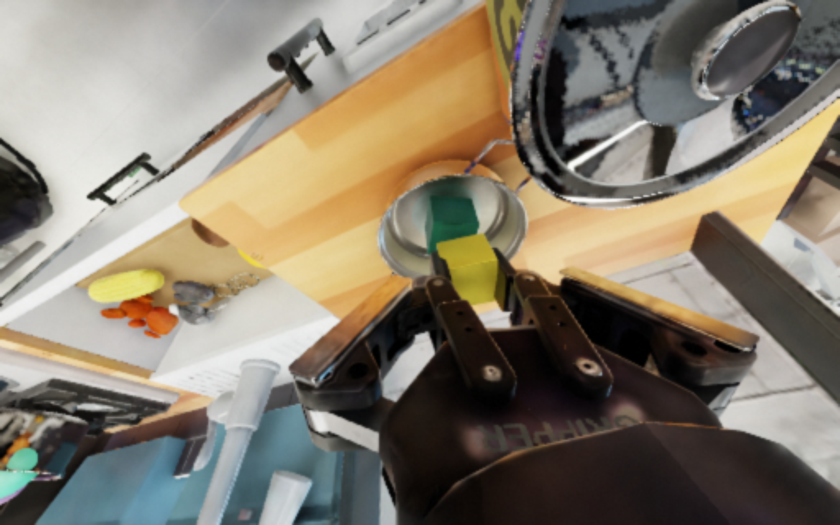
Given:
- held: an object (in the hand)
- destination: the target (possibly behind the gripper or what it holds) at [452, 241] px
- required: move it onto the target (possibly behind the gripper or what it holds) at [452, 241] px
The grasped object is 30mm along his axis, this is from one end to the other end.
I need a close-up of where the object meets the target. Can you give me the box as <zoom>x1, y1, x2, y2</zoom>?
<zoom>350, 190, 520, 360</zoom>
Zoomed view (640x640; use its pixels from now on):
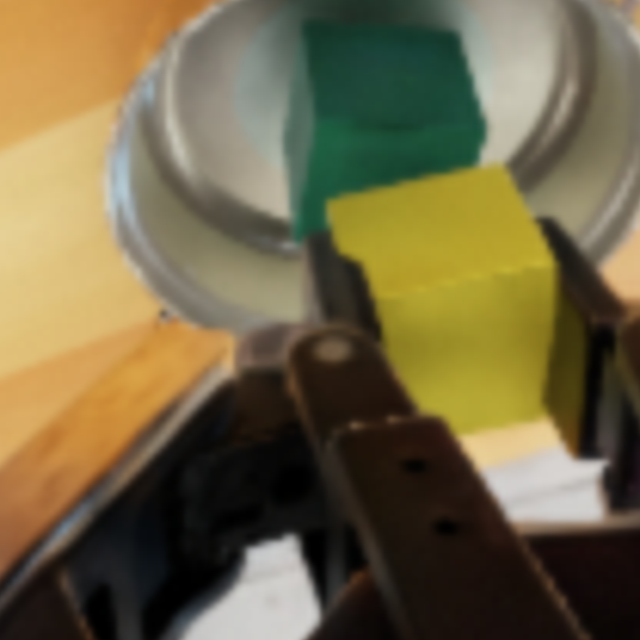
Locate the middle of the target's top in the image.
(387, 192)
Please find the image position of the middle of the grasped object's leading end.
(424, 253)
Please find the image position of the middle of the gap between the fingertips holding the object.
(429, 272)
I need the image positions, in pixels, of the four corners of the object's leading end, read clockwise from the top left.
(324, 198), (502, 159), (515, 303), (353, 337)
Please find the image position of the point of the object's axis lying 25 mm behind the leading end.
(456, 345)
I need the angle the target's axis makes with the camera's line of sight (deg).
44°
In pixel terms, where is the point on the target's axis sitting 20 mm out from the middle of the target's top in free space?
(403, 277)
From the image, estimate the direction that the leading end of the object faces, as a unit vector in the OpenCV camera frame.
[-0.07, -0.56, 0.83]
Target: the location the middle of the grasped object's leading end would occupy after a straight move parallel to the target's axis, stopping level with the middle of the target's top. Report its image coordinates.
(411, 197)
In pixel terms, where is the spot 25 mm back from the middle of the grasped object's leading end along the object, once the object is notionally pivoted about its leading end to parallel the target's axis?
(450, 373)
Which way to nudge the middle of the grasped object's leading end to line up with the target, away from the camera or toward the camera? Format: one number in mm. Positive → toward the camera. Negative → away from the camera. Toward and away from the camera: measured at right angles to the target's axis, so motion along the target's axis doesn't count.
2.5
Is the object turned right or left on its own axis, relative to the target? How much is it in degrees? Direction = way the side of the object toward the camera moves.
left, 17°
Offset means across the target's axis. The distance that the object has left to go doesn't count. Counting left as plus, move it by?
4.1 mm
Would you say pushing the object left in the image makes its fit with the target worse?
No
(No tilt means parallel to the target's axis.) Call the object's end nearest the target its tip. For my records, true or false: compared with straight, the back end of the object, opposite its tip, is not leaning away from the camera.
True
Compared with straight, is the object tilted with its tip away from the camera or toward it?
It's tilted with its tip away from the camera.
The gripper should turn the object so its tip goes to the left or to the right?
So the tip goes to the right.
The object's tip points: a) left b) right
a
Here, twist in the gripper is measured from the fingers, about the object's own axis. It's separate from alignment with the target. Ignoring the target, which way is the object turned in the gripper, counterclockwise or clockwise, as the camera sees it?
It's turned counterclockwise in the gripper.
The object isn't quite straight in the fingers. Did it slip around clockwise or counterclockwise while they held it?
It slipped around counterclockwise, 10 degrees.
